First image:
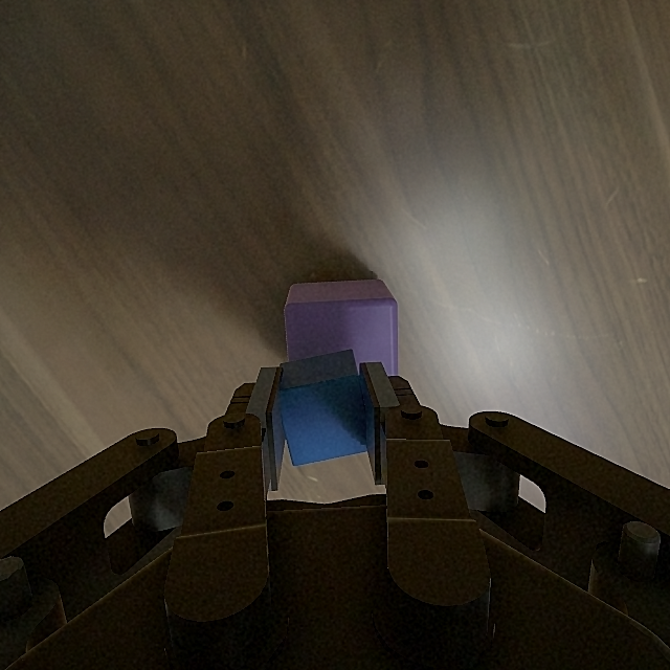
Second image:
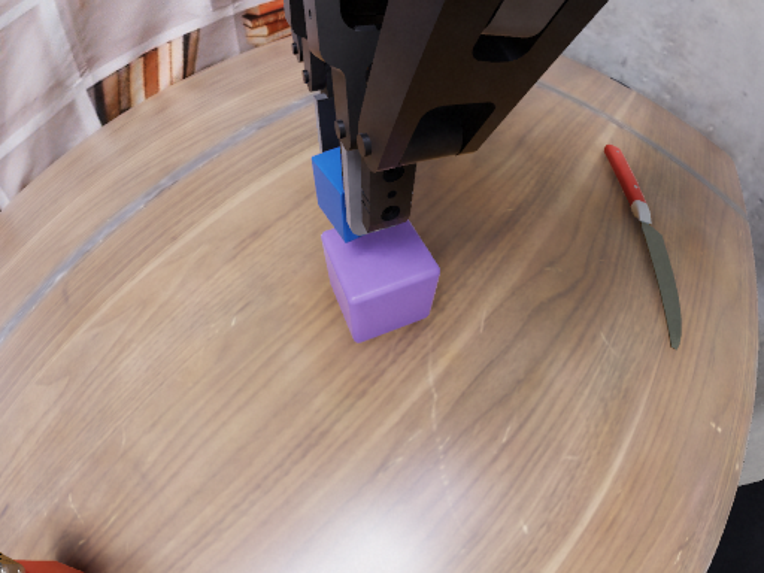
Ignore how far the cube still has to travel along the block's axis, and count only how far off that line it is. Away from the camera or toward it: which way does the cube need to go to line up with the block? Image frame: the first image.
toward

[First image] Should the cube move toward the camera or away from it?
toward

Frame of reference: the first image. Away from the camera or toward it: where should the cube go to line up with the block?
Toward it

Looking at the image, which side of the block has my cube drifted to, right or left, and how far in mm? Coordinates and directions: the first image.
Left, 7.9 mm

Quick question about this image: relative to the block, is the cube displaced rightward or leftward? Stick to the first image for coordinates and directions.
It's displaced leftward.

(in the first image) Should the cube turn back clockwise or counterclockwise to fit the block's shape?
clockwise
